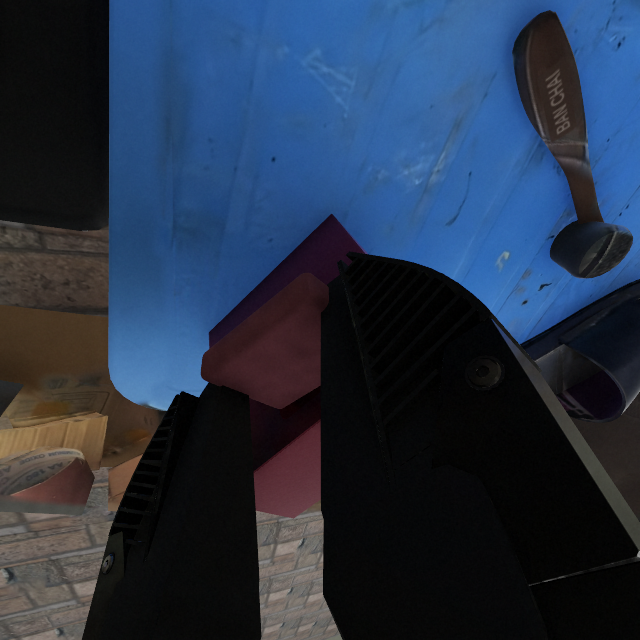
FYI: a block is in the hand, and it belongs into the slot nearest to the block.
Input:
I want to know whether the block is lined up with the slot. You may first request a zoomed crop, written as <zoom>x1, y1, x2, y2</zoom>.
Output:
<zoom>200, 200, 520, 520</zoom>
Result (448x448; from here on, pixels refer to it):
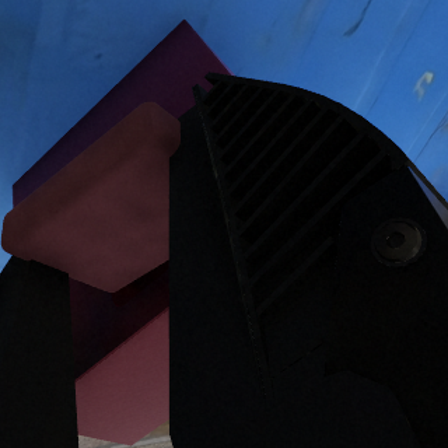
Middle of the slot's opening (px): (179, 230)
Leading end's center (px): (178, 238)
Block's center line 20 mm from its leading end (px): (124, 209)
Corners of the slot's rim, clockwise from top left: (105, 267), (243, 149), (269, 186), (115, 311)
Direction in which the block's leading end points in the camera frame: [0.66, 0.44, 0.61]
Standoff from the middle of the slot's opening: 6.3 mm
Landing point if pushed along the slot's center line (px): (192, 247)
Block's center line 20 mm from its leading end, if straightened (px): (127, 205)
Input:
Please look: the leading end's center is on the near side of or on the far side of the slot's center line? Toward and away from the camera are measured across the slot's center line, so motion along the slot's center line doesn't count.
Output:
Near side
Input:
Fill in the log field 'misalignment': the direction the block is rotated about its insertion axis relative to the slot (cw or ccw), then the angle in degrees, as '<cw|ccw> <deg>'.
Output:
cw 12
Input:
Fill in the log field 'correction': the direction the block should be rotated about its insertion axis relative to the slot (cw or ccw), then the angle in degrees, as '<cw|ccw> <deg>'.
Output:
ccw 12
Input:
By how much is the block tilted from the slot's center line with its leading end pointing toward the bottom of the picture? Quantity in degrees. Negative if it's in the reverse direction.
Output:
-3
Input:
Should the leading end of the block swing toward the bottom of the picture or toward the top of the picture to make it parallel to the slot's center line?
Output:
Down
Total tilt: 3°
